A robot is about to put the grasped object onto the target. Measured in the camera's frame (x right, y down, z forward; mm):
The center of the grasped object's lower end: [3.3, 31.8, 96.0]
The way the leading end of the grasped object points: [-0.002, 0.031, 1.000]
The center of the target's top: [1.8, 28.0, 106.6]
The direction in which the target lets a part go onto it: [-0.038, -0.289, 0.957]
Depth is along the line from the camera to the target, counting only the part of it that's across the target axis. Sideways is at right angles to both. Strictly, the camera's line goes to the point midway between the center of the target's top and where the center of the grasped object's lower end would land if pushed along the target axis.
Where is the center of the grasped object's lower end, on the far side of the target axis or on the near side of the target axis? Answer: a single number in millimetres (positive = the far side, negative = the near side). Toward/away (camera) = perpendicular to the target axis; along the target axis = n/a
0.6
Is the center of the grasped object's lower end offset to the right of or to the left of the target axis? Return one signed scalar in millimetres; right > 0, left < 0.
1.0
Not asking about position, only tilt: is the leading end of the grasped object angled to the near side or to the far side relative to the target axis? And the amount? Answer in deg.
far side, 19°
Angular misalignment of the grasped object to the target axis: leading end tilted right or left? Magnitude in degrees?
0°
